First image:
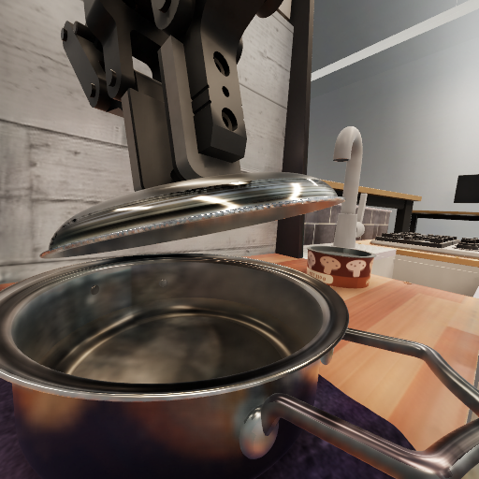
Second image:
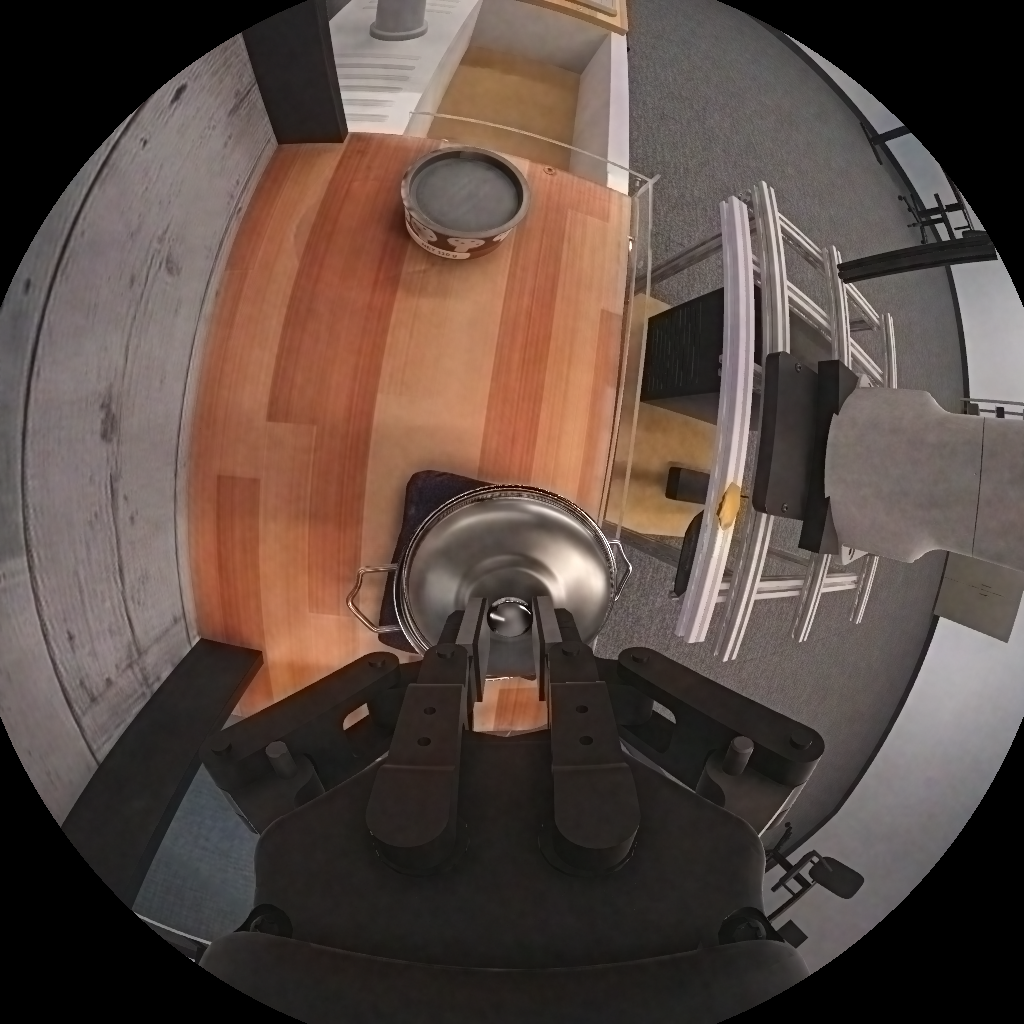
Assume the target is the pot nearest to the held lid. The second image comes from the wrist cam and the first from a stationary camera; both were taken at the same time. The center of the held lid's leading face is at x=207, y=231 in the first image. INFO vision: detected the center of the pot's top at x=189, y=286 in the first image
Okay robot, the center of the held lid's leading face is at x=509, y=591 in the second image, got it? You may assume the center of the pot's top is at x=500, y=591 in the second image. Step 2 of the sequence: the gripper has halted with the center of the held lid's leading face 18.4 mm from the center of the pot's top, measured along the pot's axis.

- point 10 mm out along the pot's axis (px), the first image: x=190, y=257
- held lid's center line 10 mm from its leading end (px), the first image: x=201, y=203
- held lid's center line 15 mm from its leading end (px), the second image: x=509, y=609
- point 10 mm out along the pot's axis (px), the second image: x=505, y=599
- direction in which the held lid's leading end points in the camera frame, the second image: [-0.01, -0.26, 0.96]
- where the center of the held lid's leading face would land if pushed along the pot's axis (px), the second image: x=499, y=577
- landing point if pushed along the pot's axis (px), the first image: x=204, y=281

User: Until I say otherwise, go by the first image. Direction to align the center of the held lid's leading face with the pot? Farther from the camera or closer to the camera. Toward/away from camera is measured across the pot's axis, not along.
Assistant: closer

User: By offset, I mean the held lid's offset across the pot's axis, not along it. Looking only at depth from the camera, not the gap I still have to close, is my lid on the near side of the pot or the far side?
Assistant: It's on the far side.

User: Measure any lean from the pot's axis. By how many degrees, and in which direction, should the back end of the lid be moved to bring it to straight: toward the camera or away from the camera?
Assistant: 9°, toward the camera

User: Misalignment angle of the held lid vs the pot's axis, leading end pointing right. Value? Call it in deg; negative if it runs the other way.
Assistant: +13
